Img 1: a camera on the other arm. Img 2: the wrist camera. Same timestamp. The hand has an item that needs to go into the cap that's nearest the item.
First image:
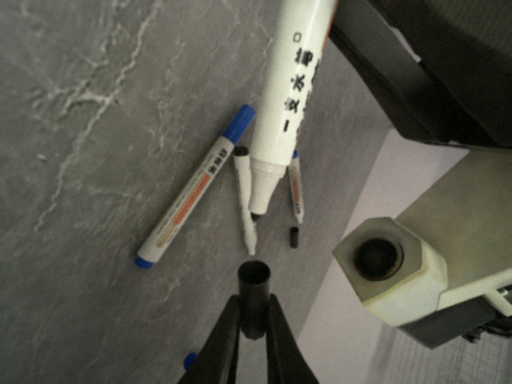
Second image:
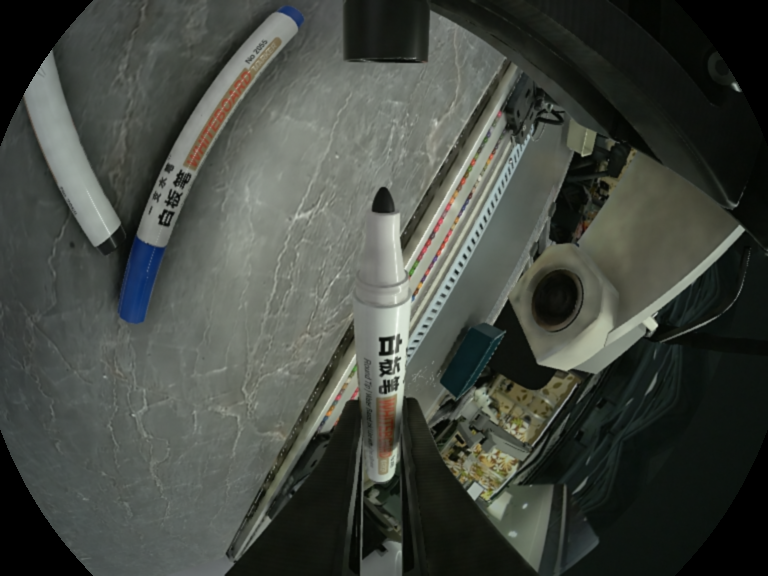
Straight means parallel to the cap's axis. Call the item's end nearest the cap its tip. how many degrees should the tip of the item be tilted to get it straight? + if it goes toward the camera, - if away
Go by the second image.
+13°

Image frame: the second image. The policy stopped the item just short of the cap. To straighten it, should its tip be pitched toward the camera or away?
Its tip should be pitched toward the camera.
